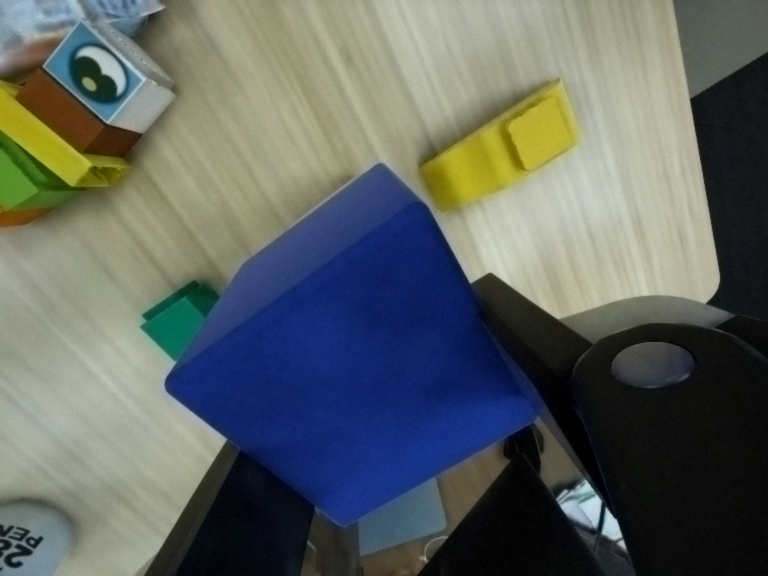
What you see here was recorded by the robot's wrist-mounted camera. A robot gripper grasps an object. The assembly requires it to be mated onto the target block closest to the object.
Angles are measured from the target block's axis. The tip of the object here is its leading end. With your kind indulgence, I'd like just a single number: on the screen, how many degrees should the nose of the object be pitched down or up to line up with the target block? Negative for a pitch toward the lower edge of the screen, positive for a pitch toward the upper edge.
-8°

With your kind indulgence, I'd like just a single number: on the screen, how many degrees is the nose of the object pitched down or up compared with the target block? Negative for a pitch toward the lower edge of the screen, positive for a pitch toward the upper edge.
+8°

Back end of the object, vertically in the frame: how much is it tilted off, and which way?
8°, down

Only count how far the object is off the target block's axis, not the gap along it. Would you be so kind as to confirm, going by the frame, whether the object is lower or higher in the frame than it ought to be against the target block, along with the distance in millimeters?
Higher, 6.2 mm

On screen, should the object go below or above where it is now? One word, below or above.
below

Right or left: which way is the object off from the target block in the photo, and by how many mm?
Left, 2.7 mm

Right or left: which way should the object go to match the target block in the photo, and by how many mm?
Right, 2.7 mm
